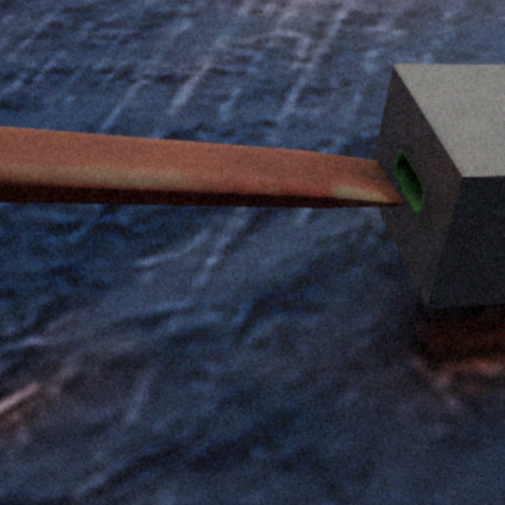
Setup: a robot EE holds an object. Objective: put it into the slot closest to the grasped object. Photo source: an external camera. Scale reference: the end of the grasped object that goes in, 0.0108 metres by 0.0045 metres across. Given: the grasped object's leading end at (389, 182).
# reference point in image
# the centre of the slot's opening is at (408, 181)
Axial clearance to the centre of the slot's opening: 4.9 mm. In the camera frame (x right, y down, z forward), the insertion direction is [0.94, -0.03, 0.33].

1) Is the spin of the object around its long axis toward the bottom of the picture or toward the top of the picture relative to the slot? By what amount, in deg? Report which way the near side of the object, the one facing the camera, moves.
7° down
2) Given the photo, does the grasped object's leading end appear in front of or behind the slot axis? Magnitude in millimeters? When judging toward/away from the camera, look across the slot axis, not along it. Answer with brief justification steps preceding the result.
Leading end at (389, 182), slot at (408, 181)
Gap along the axis ≈ 4.9 mm
Pushed straight in, it lands at (417, 181)
Its miss has a component of 8.2 px toward the viewer
Scale that way ≈ 2.34 px/mm
Offset = 8.2 / 2.34 = 3.5 mm
Answer: 3.5 mm in front
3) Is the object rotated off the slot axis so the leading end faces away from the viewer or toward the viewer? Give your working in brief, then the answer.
If it were straight, the object would be seen about 69° from end-on
It's seen about 53° from end-on
Its back end leans 69 - 53 = 16° toward the viewer, so its leading end points away from the viewer
Answer: Away
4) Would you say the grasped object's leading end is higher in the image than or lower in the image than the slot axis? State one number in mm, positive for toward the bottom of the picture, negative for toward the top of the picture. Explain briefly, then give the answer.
Leading end at (389, 182), slot at (408, 181)
Gap along the axis ≈ 4.9 mm
Pushed straight in, it lands at (417, 181)
Its miss has a component of 0.4 px toward the bottom of the picture
Scale that way ≈ 6.14 px/mm
Offset = 0.4 / 6.14 = 0.1 mm
Answer: 0.1
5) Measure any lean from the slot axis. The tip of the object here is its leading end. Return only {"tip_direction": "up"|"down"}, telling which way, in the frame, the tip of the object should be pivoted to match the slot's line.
{"tip_direction": "up"}
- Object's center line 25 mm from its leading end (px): (251, 176)
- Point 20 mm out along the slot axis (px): (291, 185)
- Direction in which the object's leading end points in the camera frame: [0.82, 0.04, 0.57]
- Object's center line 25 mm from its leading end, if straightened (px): (234, 187)
